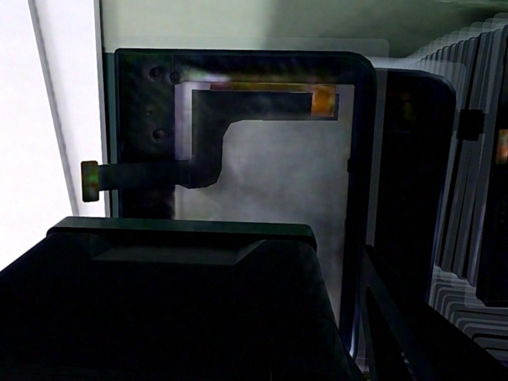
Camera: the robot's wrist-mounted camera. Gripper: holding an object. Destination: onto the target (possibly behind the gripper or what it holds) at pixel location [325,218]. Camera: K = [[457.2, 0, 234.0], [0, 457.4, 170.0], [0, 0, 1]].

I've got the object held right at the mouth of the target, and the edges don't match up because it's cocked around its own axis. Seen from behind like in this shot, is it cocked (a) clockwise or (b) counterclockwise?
b
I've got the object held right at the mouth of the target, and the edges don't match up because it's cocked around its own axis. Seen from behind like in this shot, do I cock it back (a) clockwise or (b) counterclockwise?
a
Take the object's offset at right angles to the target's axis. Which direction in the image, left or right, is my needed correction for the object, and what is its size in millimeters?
Right, 33.3 mm
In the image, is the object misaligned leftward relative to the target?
Yes
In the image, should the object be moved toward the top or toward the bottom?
Bottom
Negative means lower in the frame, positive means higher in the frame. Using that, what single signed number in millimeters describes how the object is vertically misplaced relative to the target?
+5.1 mm
